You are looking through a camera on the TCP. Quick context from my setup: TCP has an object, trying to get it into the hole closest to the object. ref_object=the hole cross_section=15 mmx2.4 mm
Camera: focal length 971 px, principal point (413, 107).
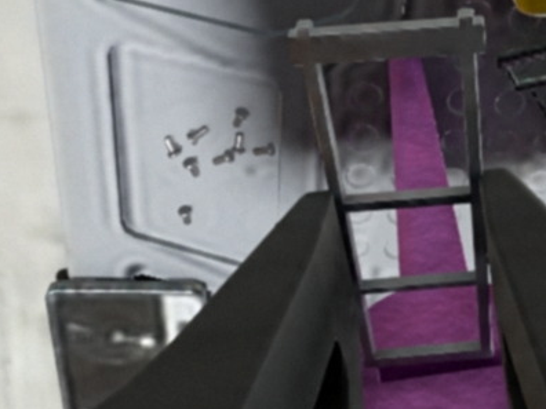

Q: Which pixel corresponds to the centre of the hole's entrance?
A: (446, 364)
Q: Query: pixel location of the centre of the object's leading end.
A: (429, 362)
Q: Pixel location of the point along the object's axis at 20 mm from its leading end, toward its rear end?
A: (409, 220)
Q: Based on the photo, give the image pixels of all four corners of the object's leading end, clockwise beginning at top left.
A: (365, 358), (494, 354), (494, 365), (363, 370)
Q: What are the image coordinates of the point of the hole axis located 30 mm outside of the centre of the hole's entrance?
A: (412, 144)
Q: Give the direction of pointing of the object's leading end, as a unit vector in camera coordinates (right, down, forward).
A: [0.11, 0.83, 0.55]
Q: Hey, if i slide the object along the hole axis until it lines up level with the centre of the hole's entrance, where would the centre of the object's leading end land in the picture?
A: (430, 368)
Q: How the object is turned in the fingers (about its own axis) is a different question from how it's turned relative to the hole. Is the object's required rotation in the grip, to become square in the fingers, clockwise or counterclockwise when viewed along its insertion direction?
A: Counterclockwise
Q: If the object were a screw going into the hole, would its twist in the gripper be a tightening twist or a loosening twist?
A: It would be a tightening twist of 5 degrees.
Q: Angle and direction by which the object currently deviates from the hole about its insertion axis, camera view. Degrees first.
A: 7° clockwise
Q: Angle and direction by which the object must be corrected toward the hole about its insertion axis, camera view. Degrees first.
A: 7° counterclockwise
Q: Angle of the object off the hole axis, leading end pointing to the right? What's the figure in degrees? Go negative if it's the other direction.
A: -1
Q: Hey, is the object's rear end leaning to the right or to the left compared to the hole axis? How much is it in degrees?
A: 1 degree right
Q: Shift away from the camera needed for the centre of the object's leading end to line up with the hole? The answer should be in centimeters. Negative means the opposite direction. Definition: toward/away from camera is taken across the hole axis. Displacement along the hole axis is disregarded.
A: 0.02
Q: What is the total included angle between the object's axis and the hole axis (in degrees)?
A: 1
